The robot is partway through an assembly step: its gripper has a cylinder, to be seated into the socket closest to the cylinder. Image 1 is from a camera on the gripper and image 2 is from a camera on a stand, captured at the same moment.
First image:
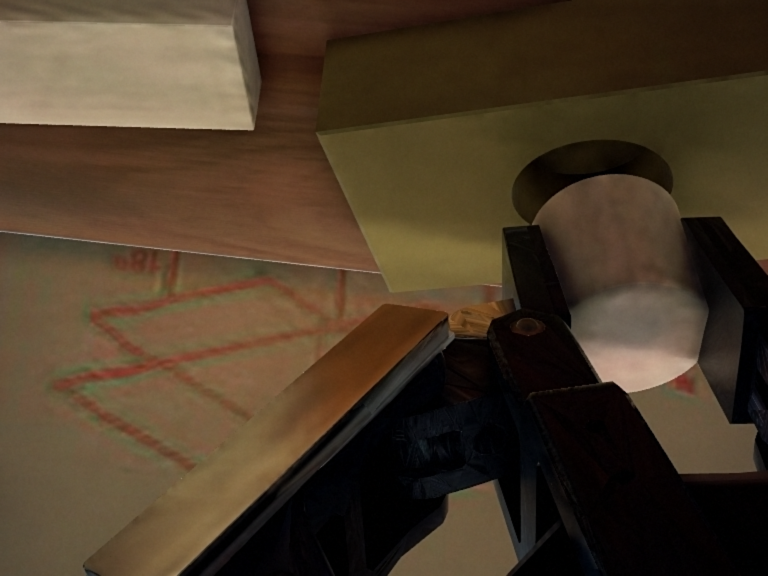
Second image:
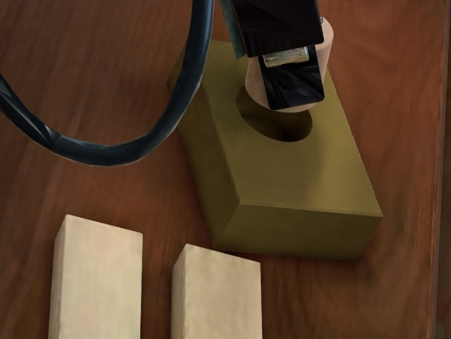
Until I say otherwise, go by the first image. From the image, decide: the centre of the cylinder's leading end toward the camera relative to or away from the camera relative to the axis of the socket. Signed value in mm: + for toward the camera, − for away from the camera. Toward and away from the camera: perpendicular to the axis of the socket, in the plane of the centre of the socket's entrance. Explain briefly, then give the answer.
The first image: leading end at (603, 231), socket at (590, 191)
The second image: leading end at (282, 89), socket at (274, 111)
Let g be the gap along the axis, d the offset away from the first image's camera, and s the offset to the right in the first image
s ≈ 1.6 mm
In the first image it looks 8.0 mm out along the axis: 0.79 g + 0.61 d = 8.0
In the second image it looks -1.3 mm across the axis (right is positive): 0.84 d - 0.55 s = -1.3
Solving: g = 10.5 mm, d = -0.5 mm
Answer: 0.5

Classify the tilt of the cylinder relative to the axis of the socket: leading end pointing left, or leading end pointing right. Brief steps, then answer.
Leading end at (603, 231)
20 mm back along its center line: (621, 304)
If it were straight, that would be at (611, 319)
The difference has a component of 11.0 px right
At about 5.66 px/mm, that's 11.0 / 5.66 = 1.9 mm
Its back end leans asin(1.9 / 20) = 5° that way, so its leading end points left
Answer: left

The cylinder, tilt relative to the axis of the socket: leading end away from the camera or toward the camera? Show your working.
Leading end at (603, 231)
20 mm back along its center line: (621, 304)
If it were straight, that would be at (611, 319)
The difference has a component of 11.6 px toward the camera
At about 2.74 px/mm, that's 11.6 / 2.74 = 4.2 mm
Its back end leans asin(4.2 / 20) = 12° that way, so its leading end points away from the camera
Answer: away

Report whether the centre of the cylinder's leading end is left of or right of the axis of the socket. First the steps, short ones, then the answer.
Leading end at (603, 231), socket at (590, 191)
Gap along the axis ≈ 10.4 mm
Pushed straight in, it lands at (599, 189)
Its miss has a component of 8.3 px right
Scale that way ≈ 5.07 px/mm
Offset = 8.3 / 5.07 = 1.6 mm
Answer: right
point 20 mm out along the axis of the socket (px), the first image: (598, 274)
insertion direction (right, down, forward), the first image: [0.05, -0.85, 0.53]
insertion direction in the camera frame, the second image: [-0.36, 0.68, 0.64]
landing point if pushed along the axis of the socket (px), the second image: (272, 108)

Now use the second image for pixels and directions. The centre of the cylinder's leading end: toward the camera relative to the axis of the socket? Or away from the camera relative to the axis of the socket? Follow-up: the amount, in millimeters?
1.1 mm away

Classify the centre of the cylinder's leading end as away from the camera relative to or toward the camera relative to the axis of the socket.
away
